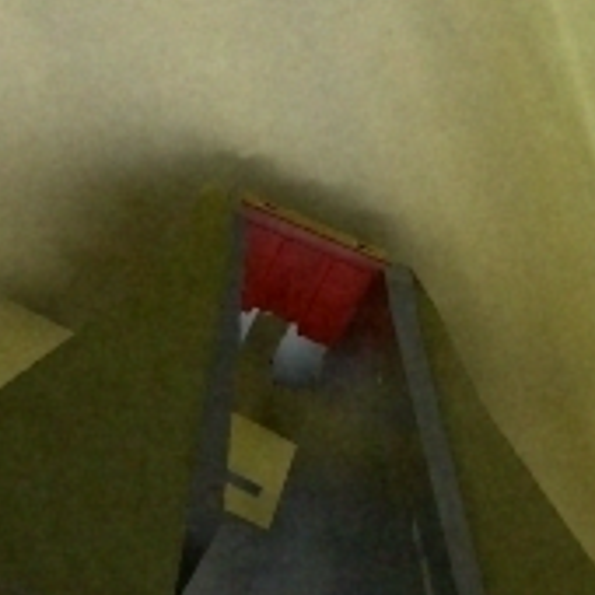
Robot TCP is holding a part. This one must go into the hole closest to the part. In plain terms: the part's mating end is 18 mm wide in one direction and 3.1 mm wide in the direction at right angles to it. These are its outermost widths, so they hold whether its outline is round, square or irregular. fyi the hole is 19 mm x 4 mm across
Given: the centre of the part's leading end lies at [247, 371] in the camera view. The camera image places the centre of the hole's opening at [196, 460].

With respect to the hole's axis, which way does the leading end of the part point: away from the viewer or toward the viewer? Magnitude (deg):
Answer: Away, 1 degree

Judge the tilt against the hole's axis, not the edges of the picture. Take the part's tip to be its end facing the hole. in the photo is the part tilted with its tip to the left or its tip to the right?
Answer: right

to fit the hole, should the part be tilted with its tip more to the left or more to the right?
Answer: left

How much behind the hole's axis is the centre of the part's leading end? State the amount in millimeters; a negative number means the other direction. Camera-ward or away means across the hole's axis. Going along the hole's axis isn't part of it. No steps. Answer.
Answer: 1.7

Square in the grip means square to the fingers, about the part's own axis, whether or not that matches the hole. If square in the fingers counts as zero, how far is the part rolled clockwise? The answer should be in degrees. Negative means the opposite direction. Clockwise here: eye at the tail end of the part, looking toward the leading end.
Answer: 3
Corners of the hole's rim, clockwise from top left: [126, 418], [263, 486], [266, 502], [126, 432]
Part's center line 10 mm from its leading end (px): [283, 298]
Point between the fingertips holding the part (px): [266, 316]
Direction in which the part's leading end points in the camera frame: [-0.41, 0.89, 0.22]
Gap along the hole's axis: 12.2 mm
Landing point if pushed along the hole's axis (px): [197, 455]
